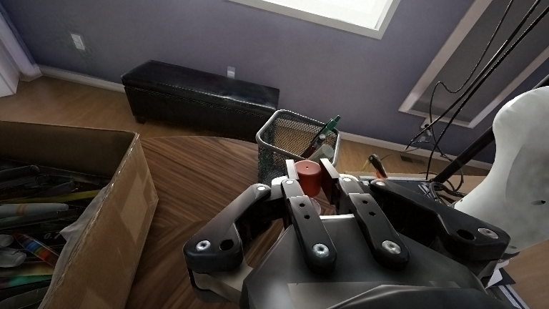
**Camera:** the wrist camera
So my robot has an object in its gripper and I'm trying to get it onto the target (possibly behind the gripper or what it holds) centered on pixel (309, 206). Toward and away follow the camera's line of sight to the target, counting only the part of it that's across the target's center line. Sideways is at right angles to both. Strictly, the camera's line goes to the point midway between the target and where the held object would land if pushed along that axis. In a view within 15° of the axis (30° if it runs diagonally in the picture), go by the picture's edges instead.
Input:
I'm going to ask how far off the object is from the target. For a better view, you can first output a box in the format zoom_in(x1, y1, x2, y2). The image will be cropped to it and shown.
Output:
zoom_in(260, 140, 360, 240)
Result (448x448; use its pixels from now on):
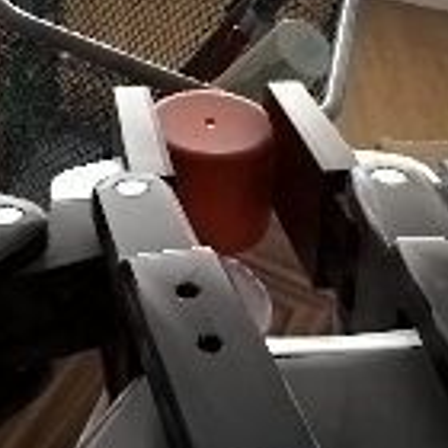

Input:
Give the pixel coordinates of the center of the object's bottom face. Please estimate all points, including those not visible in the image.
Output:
(203, 214)

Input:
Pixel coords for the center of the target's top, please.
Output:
(218, 297)

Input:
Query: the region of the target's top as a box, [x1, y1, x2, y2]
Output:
[165, 251, 272, 348]

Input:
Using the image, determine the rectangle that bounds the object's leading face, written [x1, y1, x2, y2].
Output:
[137, 175, 270, 258]

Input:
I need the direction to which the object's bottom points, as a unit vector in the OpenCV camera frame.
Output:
[0.01, 0.88, 0.47]

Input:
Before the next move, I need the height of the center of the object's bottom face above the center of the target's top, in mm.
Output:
19

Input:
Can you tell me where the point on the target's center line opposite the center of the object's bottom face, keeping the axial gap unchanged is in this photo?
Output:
(250, 243)

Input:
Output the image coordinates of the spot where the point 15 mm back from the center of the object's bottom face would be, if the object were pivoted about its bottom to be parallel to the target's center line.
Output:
(228, 164)

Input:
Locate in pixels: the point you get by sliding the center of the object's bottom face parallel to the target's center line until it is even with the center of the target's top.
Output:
(175, 269)

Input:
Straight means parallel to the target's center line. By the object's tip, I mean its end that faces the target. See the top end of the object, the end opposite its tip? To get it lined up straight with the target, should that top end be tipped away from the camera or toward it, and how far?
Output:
Toward the camera, 5 degrees.

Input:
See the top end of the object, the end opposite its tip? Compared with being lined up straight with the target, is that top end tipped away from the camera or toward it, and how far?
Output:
Away from the camera, 5 degrees.

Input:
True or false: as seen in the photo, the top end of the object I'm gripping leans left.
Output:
True

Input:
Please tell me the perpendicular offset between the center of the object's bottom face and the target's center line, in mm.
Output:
11
